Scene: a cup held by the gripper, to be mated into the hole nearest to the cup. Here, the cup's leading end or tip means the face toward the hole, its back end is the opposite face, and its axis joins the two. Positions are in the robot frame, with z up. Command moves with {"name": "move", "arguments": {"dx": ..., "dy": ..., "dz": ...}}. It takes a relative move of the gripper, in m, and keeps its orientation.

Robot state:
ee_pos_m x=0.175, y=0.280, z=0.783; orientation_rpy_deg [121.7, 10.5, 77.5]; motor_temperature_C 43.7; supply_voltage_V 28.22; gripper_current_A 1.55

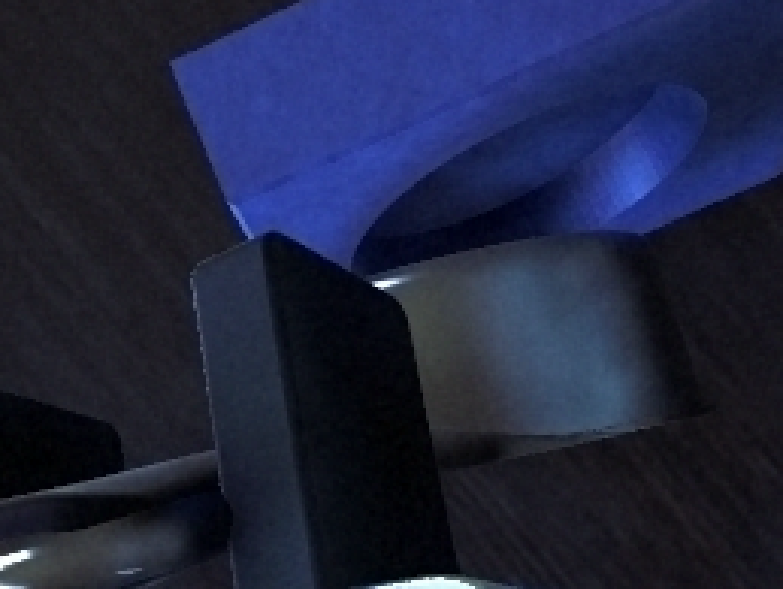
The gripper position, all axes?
x=0.175, y=0.280, z=0.783
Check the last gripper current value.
1.55 A
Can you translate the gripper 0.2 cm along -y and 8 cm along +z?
{"name": "move", "arguments": {"dx": 0.000, "dy": -0.002, "dz": 0.080}}
